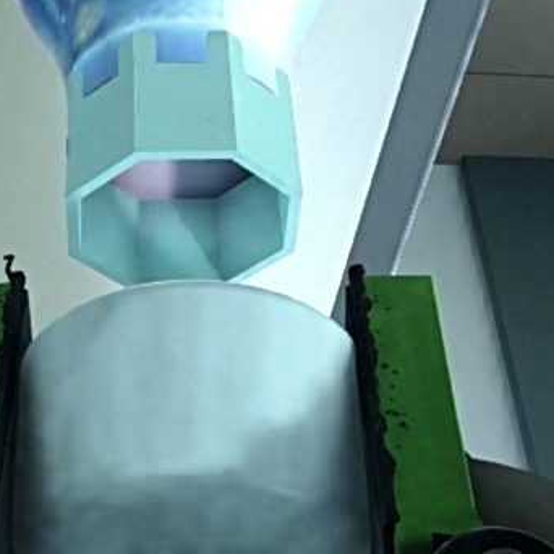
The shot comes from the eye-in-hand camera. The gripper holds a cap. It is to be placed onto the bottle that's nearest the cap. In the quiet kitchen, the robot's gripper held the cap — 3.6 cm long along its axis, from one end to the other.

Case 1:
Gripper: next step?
Tilt the cap's rear end 2° right, pivoting on its leading end. Move the cap 8.8 mm away from the camera. Then push it straight on.
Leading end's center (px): [192, 371]
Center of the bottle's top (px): [183, 225]
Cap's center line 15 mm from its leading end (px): [193, 515]
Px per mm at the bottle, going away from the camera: 5.2
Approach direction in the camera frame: [-0.05, -0.67, 0.74]
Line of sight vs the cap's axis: 59°
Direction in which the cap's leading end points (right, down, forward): [-0.01, -0.68, 0.74]
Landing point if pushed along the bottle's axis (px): [183, 178]
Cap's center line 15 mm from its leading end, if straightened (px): [199, 514]
